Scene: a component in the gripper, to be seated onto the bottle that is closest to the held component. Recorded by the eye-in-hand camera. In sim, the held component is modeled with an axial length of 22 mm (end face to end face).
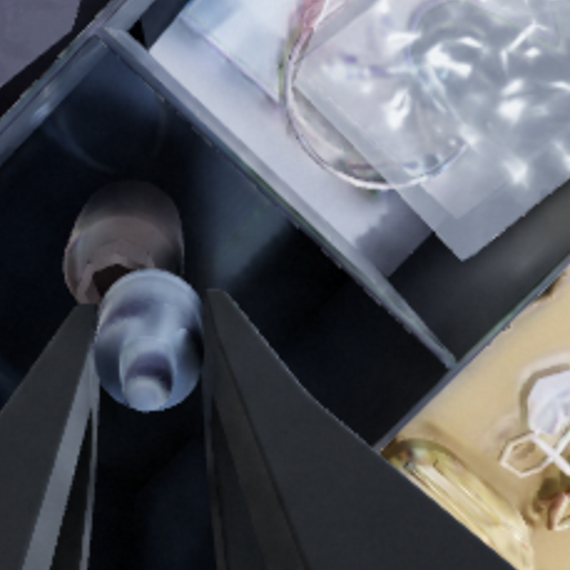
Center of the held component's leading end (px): x=152, y=321
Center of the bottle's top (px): x=116, y=294
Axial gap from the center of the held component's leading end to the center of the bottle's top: 2 mm
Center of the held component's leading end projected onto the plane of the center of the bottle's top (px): x=152, y=316
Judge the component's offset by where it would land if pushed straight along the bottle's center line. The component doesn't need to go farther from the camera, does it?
No, it doesn't.
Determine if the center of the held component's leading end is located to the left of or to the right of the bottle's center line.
Right
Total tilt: 1 deg
